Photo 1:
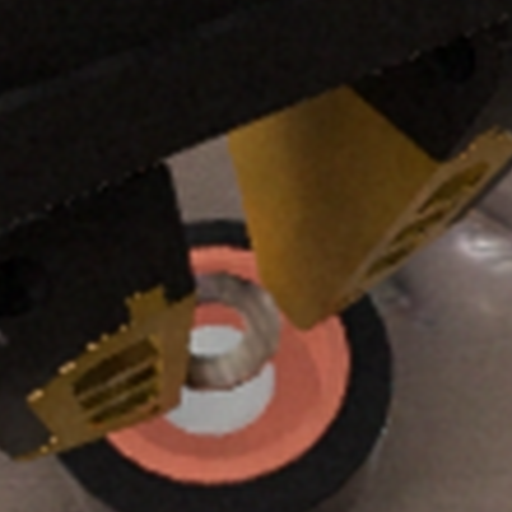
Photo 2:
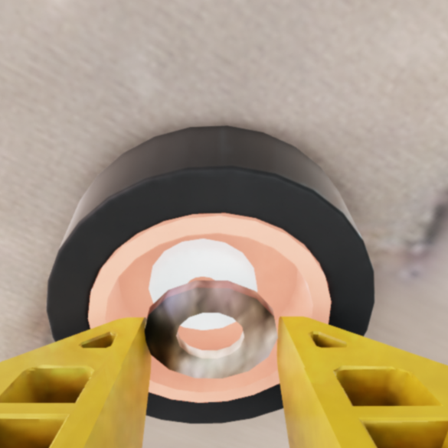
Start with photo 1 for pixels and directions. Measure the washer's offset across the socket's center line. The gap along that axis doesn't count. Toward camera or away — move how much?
1.9 mm toward the camera.

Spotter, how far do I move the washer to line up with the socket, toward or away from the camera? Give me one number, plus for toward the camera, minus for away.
+1.9 mm
